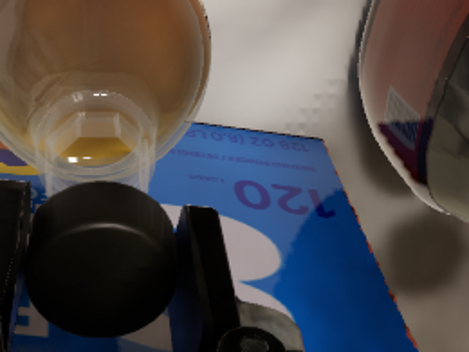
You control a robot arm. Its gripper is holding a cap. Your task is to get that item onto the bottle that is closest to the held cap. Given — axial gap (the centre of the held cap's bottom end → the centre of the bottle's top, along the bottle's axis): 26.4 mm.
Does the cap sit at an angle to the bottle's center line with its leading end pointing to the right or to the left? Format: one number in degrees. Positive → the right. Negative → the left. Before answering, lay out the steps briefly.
Leading end at [100, 243]
10 mm back along its center line: [101, 274]
If it were straight, that would be at [102, 271]
The difference has a component of 1.1 px to the left
At about 5.21 px/mm, that's 1.1 / 5.21 = 0.2 mm
Its back end leans asin(0.2 / 10) = 1° that way, so its leading end points to the right
Final answer: 1
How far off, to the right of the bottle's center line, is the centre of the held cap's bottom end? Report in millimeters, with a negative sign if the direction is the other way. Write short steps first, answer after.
Leading end at [100, 243], bottle at [97, 178]
Gap along the axis ≈ 26.4 mm
Pushed straight on, it lands at [97, 178]
Its miss has a component of 0.9 px to the left
Scale that way ≈ 4.49 px/mm
Offset = 0.9 / 4.49 = 0.2 mm
Final answer: -0.2
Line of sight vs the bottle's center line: 29°
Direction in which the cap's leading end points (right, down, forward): [-0.03, -0.61, 0.79]
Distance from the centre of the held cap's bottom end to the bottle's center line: 0.2 mm
